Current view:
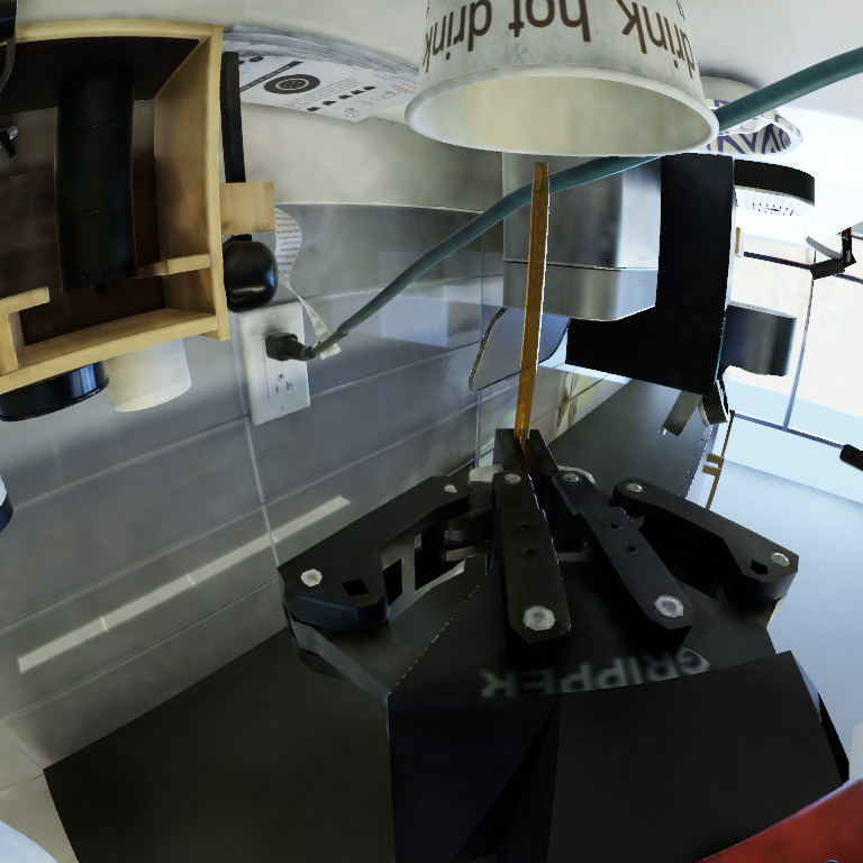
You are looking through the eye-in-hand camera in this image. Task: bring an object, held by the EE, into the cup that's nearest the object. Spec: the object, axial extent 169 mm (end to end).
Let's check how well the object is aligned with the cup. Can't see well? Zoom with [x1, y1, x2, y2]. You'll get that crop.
[250, 0, 750, 500]
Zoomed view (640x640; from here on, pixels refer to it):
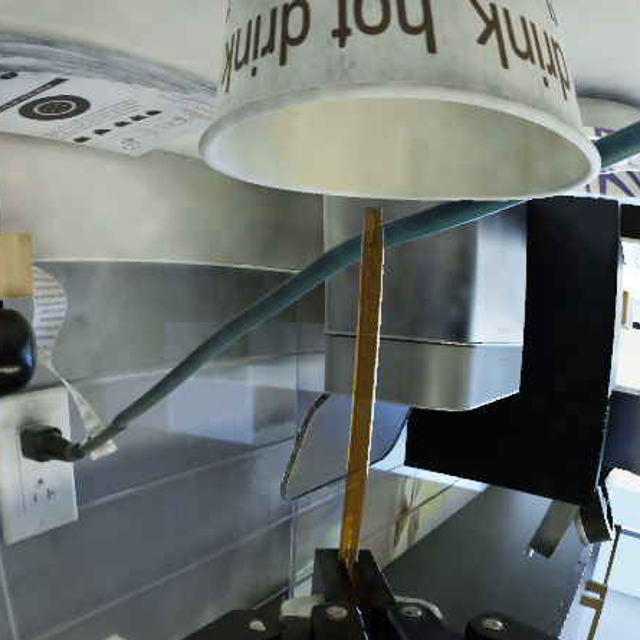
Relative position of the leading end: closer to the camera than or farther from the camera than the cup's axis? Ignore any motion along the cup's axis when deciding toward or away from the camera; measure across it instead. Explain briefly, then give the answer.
Leading end at [374, 208], cup at [399, 161]
Gap along the axis ≈ 9.3 mm
Pushed straight in, it lands at [373, 173]
Its miss has a component of 12.6 px farther from the camera
Scale that way ≈ 1.02 px/mm
Offset = 12.6 / 1.02 = 12.4 mm
Answer: farther
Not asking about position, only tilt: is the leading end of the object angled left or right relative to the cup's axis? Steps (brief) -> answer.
Leading end at [374, 208]
50 mm back along its center line: [363, 401]
If it were straight, that would be at [370, 402]
The difference has a component of 7.1 px left
At about 3.89 px/mm, that's 7.1 / 3.89 = 1.8 mm
Its tail end leans asin(1.8 / 50) = 2° that way, so its leading end points right
Answer: right
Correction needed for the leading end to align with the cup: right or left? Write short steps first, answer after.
Leading end at [374, 208], cup at [399, 161]
Gap along the axis ≈ 9.3 mm
Pushed straight in, it lands at [373, 173]
Its miss has a component of 26.5 px left
Scale that way ≈ 4.24 px/mm
Offset = 26.5 / 4.24 = 6.2 mm
Answer: right
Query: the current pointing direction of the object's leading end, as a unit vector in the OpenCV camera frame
[0.02, -0.91, -0.41]
